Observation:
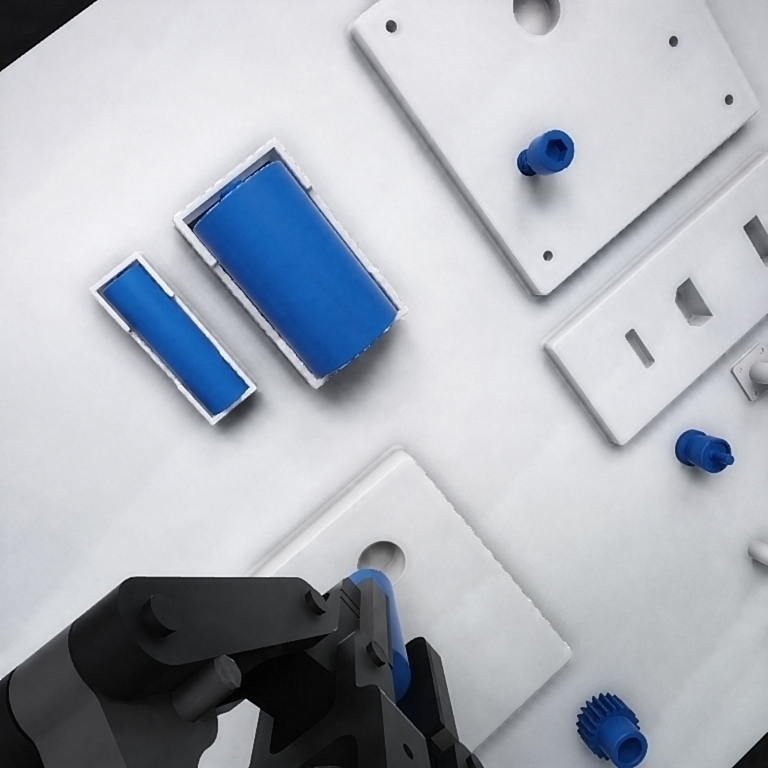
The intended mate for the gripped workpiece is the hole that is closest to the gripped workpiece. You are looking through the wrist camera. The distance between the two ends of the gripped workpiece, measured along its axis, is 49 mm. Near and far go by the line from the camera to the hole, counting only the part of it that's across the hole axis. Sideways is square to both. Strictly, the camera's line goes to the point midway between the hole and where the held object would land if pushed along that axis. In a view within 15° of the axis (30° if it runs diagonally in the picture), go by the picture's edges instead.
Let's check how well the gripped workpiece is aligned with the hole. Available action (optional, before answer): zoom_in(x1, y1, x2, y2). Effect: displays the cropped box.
zoom_in(270, 480, 440, 650)
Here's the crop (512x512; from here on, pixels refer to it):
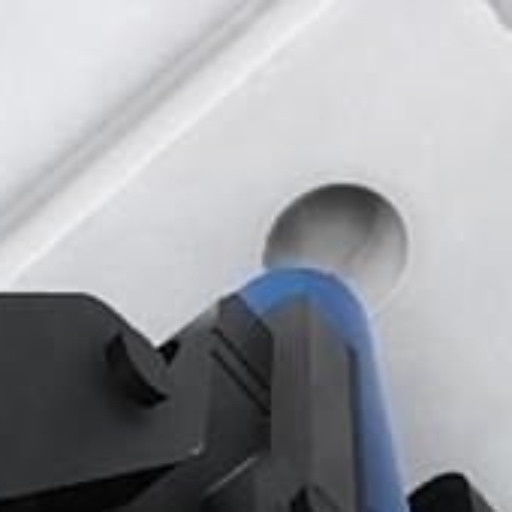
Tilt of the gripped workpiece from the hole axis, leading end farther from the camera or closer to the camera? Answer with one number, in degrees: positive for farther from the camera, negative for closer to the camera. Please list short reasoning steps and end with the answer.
If it were straight, the gripped workpiece would be seen about 28° from end-on
It's seen about 23° from end-on
Its rear end leans 28 - 23 = 5° closer to the camera, so its leading end points farther from the camera
Answer: 5
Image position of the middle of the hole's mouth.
(336, 255)
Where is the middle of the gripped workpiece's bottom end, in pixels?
(293, 340)
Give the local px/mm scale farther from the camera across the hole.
8.1
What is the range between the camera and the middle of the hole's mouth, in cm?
23.5 cm
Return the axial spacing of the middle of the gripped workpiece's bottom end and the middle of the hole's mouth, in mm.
19.6
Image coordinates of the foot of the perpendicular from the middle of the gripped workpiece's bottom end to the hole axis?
(381, 329)
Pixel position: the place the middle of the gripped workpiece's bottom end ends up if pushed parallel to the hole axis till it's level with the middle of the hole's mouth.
(255, 264)
